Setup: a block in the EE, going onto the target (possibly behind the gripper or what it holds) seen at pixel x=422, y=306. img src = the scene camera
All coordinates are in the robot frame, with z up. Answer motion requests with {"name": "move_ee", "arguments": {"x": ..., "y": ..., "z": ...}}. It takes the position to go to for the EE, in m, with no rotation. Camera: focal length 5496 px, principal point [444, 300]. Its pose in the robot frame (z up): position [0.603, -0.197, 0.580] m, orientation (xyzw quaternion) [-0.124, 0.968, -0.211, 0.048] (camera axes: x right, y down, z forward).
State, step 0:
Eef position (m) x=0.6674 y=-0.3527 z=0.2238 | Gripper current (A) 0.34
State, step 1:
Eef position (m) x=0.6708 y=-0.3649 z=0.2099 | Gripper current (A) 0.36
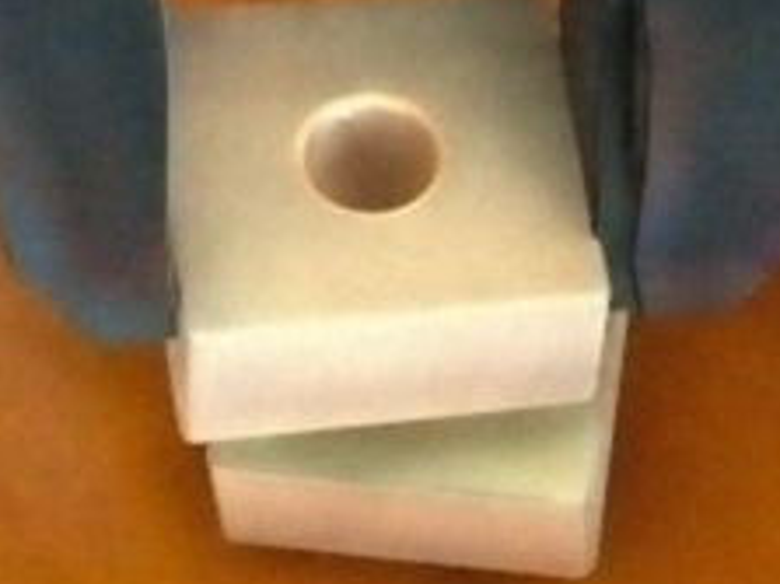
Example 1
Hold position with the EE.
{"name": "move_ee", "arguments": {"x": 0.6708, "y": -0.3649, "z": 0.2099}}
